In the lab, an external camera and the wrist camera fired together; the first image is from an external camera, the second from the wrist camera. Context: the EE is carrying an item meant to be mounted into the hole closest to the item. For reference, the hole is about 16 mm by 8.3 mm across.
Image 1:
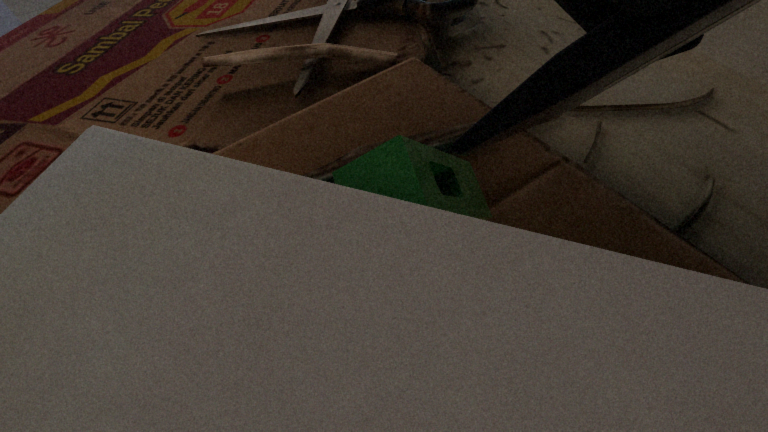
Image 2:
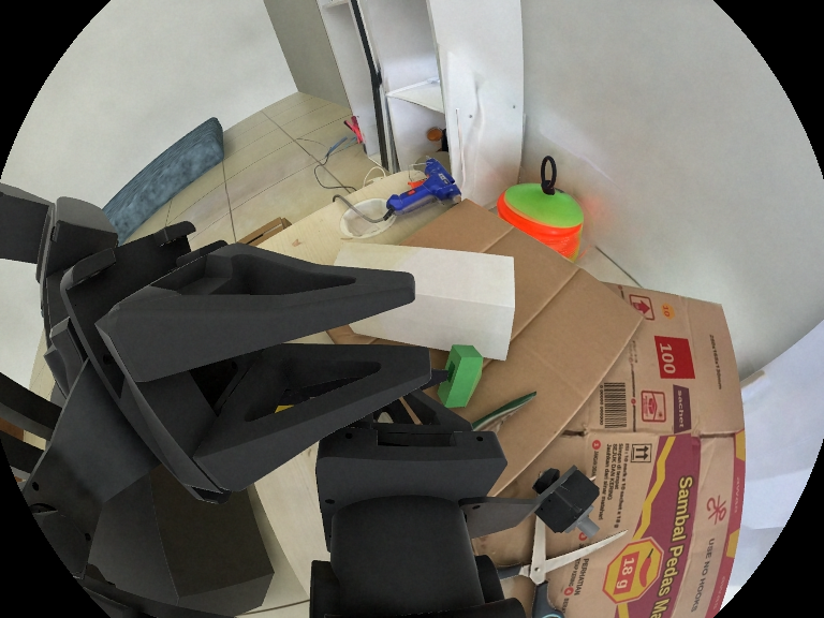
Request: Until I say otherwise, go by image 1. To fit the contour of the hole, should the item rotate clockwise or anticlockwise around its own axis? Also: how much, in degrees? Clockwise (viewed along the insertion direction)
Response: clockwise, 6 degrees

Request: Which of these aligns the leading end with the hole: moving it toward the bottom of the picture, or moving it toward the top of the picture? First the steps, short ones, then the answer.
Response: Leading end at [456, 151], hole at [447, 180]
Gap along the axis ≈ 4.7 mm
Pushed straight in, it lands at [438, 160]
Its miss has a component of 21.3 px toward the top of the picture
Scale that way ≈ 4.26 px/mm
Offset = 21.3 / 4.26 = 5.0 mm
Answer: down

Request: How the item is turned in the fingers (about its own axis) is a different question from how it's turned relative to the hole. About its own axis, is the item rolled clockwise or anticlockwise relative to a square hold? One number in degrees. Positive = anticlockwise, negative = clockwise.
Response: 8

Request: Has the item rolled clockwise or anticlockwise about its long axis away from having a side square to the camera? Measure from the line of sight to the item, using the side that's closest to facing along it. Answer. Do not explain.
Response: clockwise

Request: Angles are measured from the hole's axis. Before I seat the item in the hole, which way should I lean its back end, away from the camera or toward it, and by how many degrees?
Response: Toward the camera, by 5 degrees.

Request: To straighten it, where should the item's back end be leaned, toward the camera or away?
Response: It should be leaned toward the camera.
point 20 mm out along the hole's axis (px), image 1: [529, 140]
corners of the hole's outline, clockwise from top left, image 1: [427, 160], [452, 167], [464, 198], [441, 194]
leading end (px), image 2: [447, 375]
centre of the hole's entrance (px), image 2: [450, 371]
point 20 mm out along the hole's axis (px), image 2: [425, 371]
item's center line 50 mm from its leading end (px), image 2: [381, 383]
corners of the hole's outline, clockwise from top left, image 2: [451, 359], [455, 366], [449, 383], [445, 377]
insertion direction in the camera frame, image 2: [0.94, 0.08, 0.33]
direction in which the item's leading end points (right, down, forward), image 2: [0.91, -0.02, 0.40]
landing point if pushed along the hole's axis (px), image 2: [453, 375]

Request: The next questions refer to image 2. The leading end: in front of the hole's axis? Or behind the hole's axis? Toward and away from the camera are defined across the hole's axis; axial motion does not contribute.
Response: in front

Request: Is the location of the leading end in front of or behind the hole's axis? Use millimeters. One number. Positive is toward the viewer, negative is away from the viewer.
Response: 4.3
